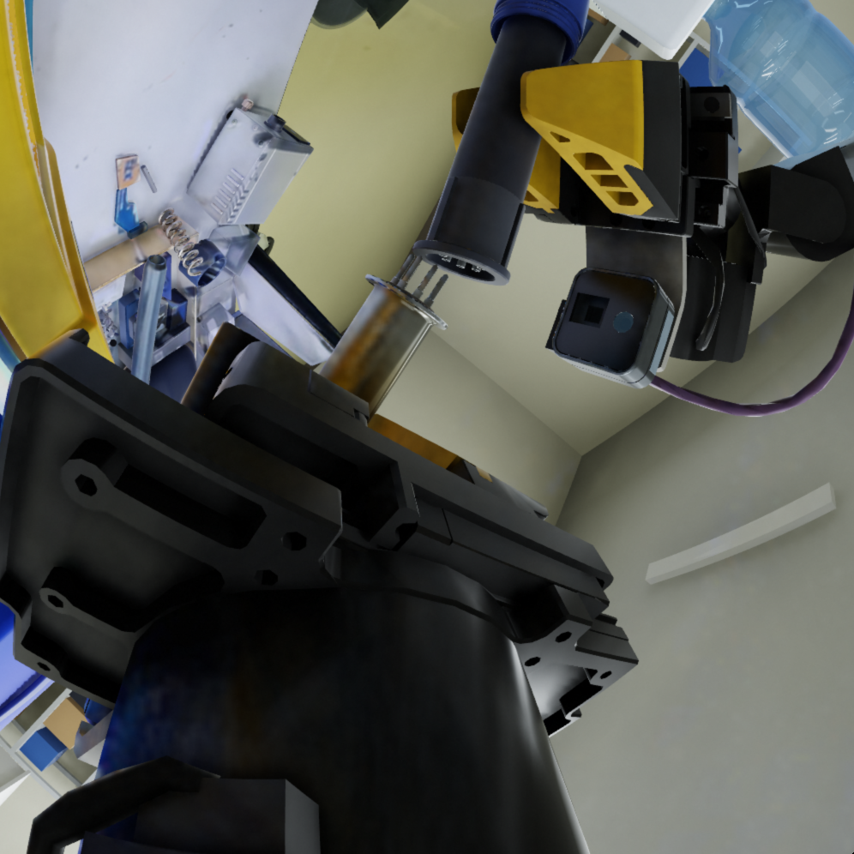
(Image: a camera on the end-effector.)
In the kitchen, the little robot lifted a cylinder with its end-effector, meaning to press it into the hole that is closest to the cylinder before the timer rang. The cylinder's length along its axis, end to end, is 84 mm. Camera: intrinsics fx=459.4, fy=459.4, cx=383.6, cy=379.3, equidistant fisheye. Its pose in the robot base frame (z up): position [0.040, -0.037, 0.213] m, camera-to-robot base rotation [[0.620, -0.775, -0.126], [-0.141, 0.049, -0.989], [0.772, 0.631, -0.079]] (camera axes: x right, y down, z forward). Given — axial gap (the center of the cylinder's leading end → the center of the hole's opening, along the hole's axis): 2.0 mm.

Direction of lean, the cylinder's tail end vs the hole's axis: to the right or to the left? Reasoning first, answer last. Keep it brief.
Leading end at [430, 265]
30 mm back along its center line: [375, 349]
If it were straight, that would be at [397, 359]
The difference has a component of 24.0 px to the left
At about 3.35 px/mm, that's 24.0 / 3.35 = 7.2 mm
Its tail end leans asin(7.2 / 30) = 14° that way, so its leading end points to the right
So: left

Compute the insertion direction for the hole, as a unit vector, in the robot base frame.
[0.94, 0.00, -0.33]

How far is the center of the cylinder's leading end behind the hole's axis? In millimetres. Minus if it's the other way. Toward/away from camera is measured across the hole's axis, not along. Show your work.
Leading end at [430, 265], hole at [460, 267]
Gap along the axis ≈ 2.0 mm
Pushed straight in, it lands at [432, 259]
Its miss has a component of 1.4 px away from the viewer
Scale that way ≈ 0.63 px/mm
Offset = 1.4 / 0.63 = 2.2 mm
So: +2.2

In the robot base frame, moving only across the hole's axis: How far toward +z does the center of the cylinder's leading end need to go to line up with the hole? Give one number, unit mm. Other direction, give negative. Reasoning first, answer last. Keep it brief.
Move to the right ≈ 8.5 mm, along [0.33, -0.07, 0.94]
Move away from the viewer ≈ -2.3 mm, along [-0.02, -1.00, -0.07]
z: 8.5 × 0.94 + -2.3 × -0.07 = 8.2 mm
So: +8.2

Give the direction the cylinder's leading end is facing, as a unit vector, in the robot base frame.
[0.99, -0.03, -0.10]

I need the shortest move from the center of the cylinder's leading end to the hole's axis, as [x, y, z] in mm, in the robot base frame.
[2.8, 1.7, 8.1]
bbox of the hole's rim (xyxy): [426, 253, 494, 280]
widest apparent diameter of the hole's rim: 72 px
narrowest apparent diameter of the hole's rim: 14 px
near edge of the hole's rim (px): [463, 261]
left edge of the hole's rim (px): [425, 255]
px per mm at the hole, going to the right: 3.4
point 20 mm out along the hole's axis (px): [438, 331]
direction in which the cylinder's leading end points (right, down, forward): [0.55, -0.83, -0.08]
